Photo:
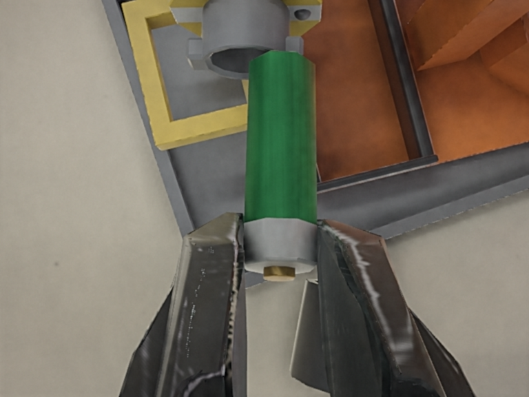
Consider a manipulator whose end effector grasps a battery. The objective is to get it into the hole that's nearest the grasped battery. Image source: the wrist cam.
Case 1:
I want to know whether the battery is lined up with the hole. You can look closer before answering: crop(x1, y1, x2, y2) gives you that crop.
crop(140, 0, 460, 320)
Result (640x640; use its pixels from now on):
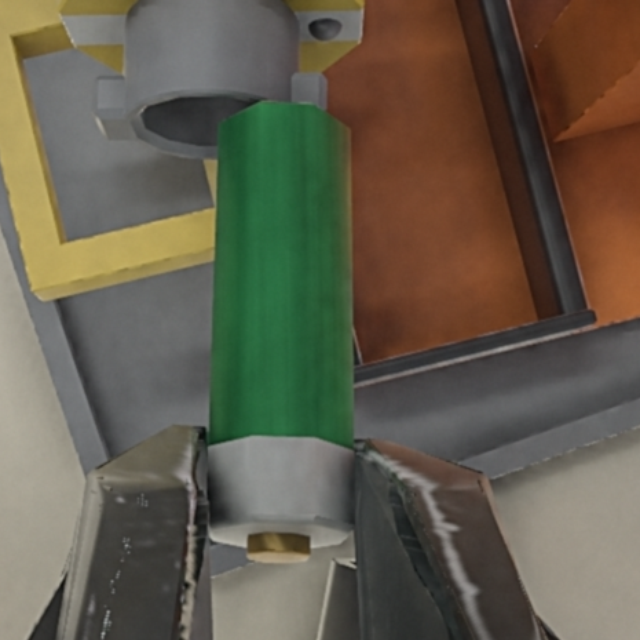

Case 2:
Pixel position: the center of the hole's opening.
(210, 128)

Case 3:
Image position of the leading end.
(282, 134)

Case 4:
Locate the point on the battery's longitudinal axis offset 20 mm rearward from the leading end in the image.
(280, 305)

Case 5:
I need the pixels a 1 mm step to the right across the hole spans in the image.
8.9

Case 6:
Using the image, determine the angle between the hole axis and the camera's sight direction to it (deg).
68

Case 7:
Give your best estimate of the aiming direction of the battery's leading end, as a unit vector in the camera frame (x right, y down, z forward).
[0.02, -0.95, 0.31]

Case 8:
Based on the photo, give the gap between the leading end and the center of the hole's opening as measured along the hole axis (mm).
2.2

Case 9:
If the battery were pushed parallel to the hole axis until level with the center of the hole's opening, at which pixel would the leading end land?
(283, 114)

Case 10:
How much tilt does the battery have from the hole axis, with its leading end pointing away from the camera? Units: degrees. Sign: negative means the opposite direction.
10

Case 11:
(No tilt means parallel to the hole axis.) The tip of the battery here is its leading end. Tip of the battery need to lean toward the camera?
Yes

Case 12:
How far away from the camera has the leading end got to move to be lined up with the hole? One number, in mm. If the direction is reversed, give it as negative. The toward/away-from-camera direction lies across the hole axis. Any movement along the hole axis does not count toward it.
4.3

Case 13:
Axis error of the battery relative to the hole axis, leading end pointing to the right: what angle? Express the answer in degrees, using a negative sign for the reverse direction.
0

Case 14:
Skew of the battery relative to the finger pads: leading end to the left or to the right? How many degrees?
0°
